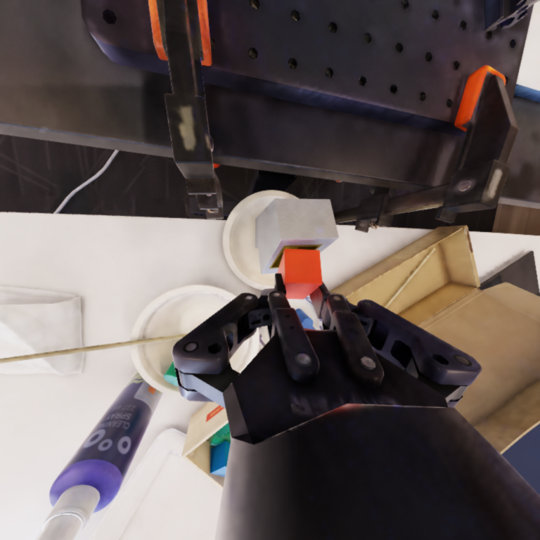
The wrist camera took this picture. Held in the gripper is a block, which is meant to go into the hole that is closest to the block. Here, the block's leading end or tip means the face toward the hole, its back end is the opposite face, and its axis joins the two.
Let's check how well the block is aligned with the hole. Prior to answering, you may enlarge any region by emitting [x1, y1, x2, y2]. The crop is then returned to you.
[260, 190, 360, 290]
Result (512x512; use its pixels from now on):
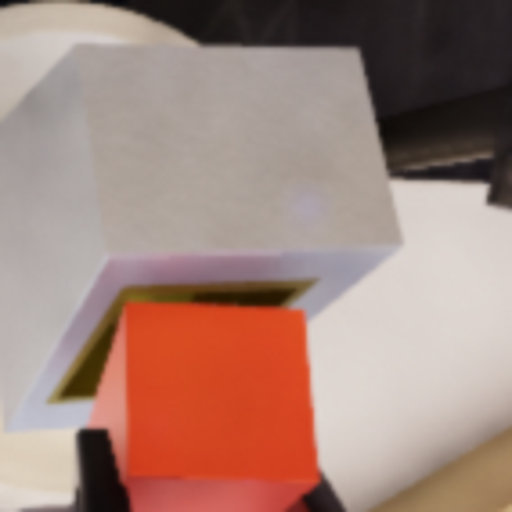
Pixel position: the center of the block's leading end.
x=179, y=375
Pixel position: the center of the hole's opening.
x=161, y=351
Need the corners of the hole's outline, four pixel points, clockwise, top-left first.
x=128, y=295, x=299, y=288, x=184, y=390, x=56, y=399
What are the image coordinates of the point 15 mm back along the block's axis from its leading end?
x=181, y=451
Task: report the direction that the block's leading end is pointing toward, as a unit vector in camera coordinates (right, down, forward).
[0.01, -0.94, 0.35]
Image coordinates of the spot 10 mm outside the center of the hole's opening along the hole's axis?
x=168, y=399
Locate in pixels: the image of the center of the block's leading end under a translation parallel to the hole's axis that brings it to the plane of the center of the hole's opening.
x=172, y=336
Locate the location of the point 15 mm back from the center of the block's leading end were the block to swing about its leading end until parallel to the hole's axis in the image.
x=191, y=453
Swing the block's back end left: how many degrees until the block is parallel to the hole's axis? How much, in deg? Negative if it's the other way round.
-7
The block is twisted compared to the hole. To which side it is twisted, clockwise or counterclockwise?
Counterclockwise
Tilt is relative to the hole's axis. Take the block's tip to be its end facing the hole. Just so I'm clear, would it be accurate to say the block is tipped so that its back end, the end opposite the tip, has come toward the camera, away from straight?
Yes
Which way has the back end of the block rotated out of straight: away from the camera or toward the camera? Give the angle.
Toward the camera, 7°
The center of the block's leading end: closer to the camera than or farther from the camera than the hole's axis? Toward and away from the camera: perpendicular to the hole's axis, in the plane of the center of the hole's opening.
Closer
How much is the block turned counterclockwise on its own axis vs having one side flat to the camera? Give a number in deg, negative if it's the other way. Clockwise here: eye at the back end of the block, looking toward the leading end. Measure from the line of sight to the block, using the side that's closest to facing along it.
-12
